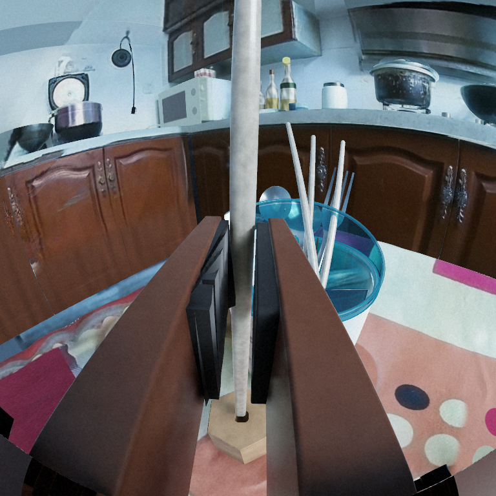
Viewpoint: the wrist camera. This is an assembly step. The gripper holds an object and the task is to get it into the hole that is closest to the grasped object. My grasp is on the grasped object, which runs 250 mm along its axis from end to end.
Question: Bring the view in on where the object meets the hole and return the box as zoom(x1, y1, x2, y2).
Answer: zoom(200, 360, 300, 460)
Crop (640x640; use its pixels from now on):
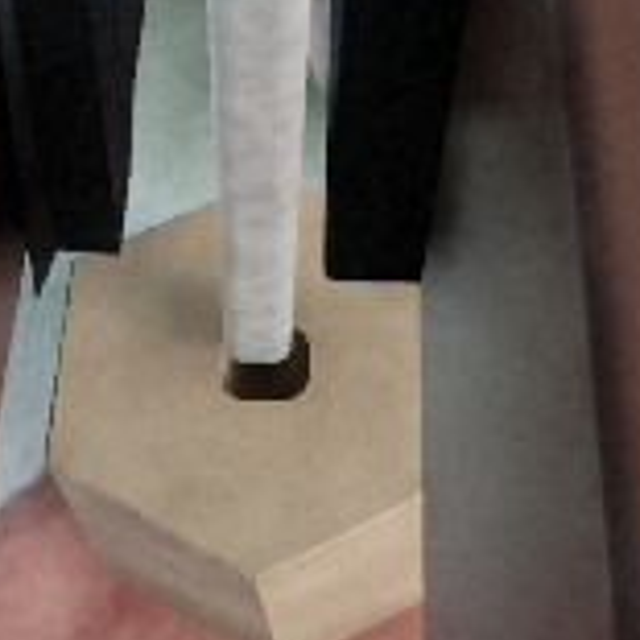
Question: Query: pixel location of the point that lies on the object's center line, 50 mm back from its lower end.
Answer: (258, 130)
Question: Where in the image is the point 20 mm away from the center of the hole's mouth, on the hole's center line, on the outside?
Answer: (250, 282)
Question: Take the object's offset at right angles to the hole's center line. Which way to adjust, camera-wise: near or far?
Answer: Near.
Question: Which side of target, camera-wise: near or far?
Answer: Far.
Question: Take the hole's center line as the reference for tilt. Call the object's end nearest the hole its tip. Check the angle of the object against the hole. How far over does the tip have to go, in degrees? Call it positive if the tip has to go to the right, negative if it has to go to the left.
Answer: +3°
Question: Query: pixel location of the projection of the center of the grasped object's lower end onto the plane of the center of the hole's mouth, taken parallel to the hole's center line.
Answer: (261, 356)
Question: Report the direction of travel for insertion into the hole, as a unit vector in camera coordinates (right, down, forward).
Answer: [0.05, 0.90, 0.43]
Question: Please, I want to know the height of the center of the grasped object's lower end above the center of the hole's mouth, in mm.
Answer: 5.6 mm
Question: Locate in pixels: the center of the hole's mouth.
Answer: (265, 362)
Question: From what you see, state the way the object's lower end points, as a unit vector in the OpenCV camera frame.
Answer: [-0.03, 0.85, 0.52]
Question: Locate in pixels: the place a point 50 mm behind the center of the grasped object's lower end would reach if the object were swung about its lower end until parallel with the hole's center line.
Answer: (211, 75)
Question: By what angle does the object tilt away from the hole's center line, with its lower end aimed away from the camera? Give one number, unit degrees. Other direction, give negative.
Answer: 7
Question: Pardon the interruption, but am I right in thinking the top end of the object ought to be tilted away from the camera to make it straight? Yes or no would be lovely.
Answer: Yes
